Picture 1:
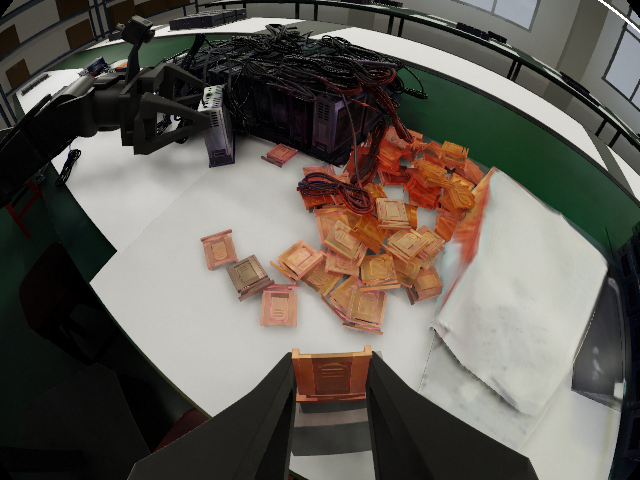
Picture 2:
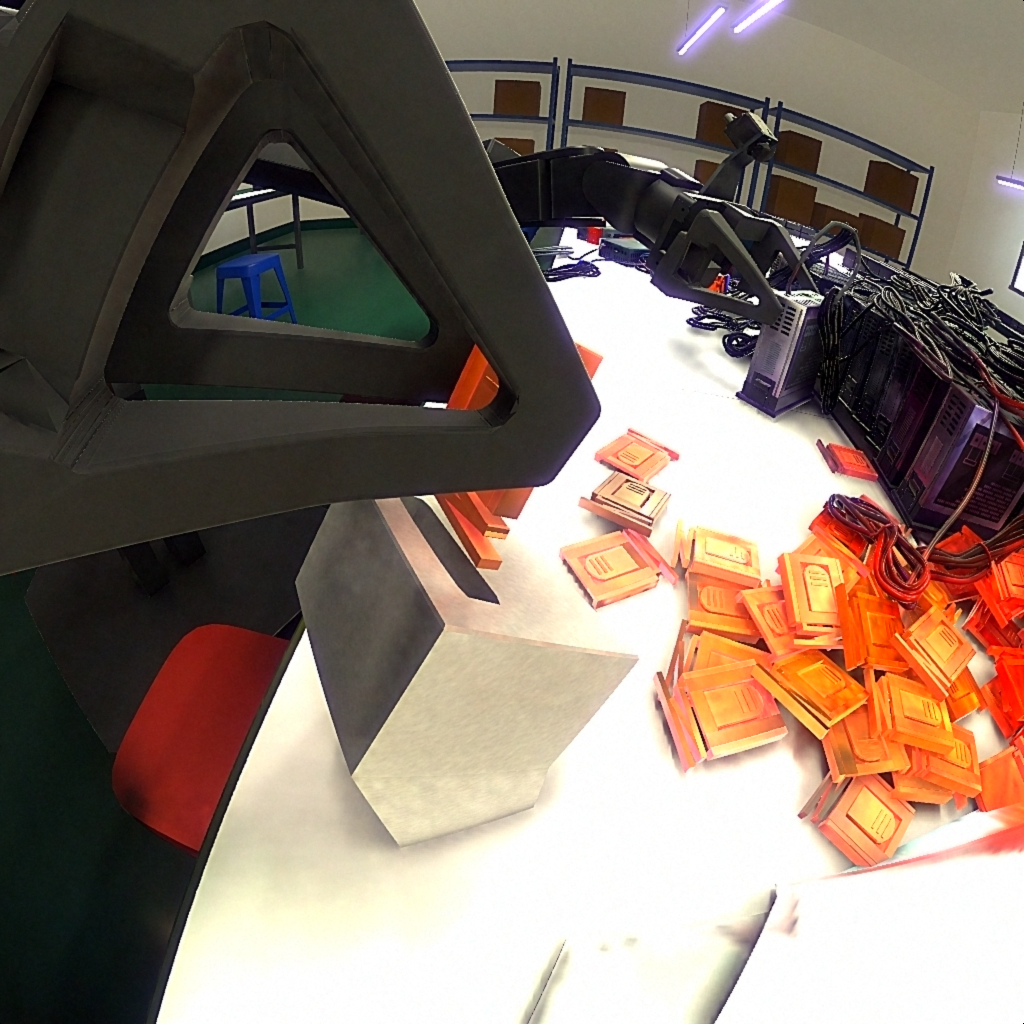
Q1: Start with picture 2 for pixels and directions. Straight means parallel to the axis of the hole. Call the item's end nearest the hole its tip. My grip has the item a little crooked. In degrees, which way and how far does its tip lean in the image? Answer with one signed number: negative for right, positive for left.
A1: -4.9°
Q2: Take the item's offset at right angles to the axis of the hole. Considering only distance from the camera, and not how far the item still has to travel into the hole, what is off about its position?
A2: It is too far from the camera
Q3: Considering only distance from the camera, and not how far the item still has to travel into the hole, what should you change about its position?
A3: Move it closer to the camera
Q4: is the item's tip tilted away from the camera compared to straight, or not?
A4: yes
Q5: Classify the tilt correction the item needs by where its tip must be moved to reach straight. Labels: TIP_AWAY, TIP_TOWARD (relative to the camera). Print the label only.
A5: TIP_TOWARD
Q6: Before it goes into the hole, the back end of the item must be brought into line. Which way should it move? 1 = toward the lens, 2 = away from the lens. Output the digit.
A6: 2
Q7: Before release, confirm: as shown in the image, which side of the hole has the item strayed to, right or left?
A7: Left
